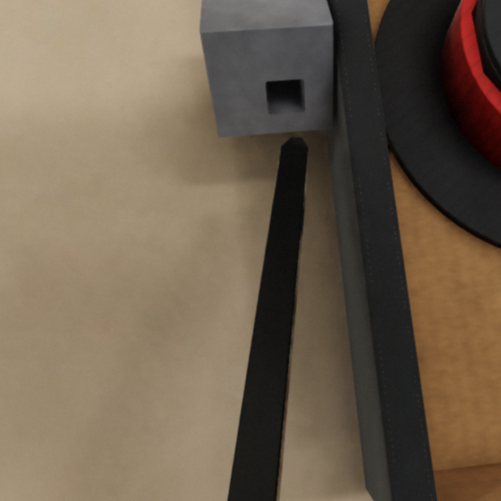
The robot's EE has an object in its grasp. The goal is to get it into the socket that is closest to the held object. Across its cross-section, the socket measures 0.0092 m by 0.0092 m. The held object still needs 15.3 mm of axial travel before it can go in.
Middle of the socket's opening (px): (285, 97)
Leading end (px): (296, 141)
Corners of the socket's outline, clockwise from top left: (265, 81), (303, 78), (305, 112), (268, 114)
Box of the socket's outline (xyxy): [265, 78, 305, 114]
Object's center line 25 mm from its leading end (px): (287, 214)
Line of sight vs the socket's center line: 32°
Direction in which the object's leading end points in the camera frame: [0.02, -0.68, 0.73]
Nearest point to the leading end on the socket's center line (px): (290, 133)
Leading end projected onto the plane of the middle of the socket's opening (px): (291, 105)
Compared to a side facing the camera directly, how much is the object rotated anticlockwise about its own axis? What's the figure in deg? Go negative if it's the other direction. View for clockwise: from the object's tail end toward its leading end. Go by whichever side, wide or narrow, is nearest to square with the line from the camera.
6
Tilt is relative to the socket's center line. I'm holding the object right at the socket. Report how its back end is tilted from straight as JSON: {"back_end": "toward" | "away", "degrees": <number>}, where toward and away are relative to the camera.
{"back_end": "toward", "degrees": 2}
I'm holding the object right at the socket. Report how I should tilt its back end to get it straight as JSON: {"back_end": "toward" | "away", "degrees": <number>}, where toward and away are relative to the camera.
{"back_end": "away", "degrees": 2}
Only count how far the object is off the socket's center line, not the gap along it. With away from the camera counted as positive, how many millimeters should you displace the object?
-2.5 mm
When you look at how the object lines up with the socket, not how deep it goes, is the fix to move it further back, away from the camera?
No
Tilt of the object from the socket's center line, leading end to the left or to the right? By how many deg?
8° right
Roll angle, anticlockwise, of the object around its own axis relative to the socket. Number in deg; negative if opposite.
-2
